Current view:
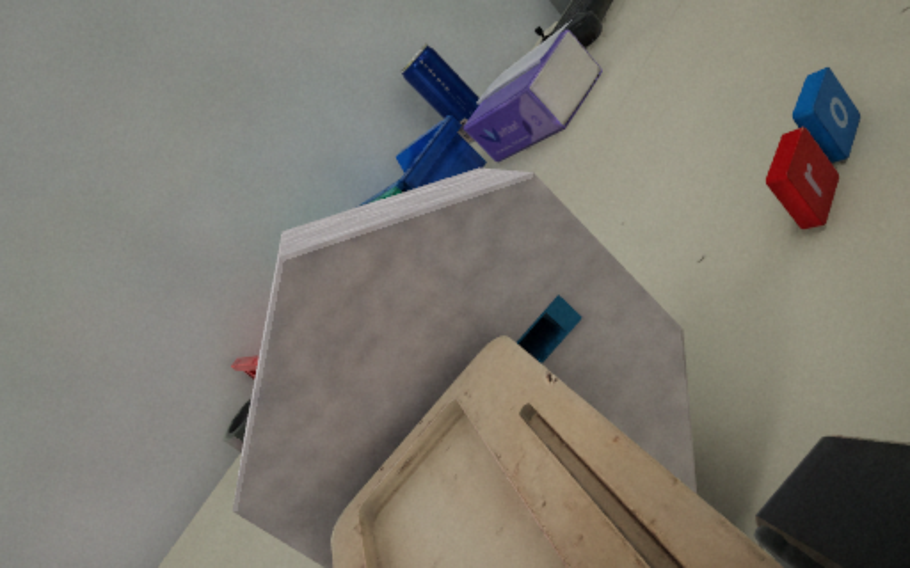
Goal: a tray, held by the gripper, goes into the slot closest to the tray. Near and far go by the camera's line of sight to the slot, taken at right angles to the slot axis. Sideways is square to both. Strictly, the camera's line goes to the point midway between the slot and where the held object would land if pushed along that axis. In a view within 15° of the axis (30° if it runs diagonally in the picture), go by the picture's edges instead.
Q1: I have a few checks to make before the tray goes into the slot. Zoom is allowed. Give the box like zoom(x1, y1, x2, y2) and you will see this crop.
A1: zoom(120, 88, 600, 568)
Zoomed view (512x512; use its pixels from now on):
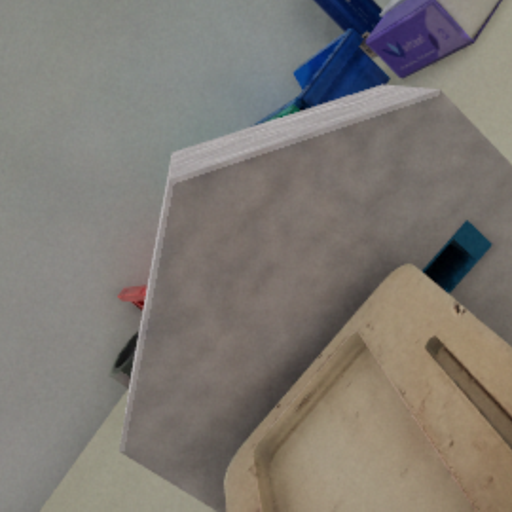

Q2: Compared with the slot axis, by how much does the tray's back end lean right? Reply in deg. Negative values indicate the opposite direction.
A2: -0.3

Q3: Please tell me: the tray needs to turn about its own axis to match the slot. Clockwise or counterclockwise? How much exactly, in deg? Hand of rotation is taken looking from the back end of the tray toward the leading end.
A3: Clockwise, 0.7°
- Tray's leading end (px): x=325, y=370
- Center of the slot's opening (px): x=377, y=348
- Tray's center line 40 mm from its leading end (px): x=372, y=473
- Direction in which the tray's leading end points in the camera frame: [-0.24, -0.19, 0.95]
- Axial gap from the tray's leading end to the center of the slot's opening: 4.9 mm
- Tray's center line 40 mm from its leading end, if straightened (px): x=375, y=476
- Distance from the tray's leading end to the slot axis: 14.1 mm
